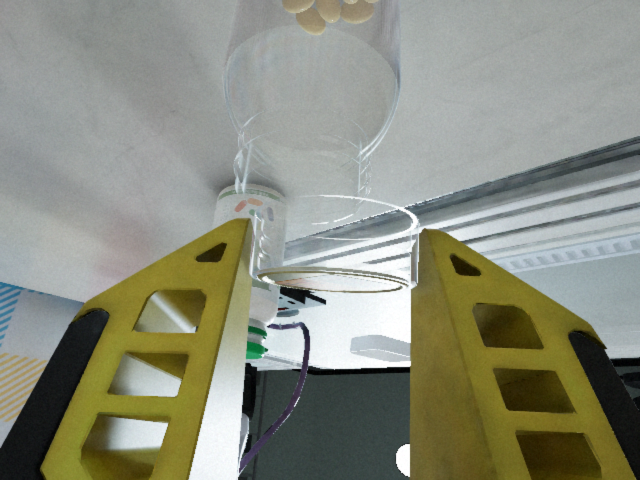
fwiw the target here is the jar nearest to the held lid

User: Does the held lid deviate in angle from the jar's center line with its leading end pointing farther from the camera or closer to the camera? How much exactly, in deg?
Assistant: closer, 11 degrees
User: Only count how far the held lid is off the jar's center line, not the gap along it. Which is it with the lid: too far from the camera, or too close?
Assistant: Too close to the camera, 3 mm.
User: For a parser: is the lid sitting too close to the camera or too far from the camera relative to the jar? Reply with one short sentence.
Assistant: It is too close to the camera.
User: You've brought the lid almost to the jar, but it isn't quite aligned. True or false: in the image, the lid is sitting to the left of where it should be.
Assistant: False
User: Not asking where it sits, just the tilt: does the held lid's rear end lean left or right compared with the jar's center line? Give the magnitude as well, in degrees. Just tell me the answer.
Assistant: right, 1 degree
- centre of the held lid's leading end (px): (336, 221)
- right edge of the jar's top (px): (366, 201)
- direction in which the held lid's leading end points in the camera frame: [0.07, -0.97, 0.22]
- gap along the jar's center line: 8 mm
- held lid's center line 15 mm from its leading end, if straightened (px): (332, 280)
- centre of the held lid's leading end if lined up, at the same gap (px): (297, 223)
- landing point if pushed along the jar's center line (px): (337, 192)
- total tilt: 11 degrees
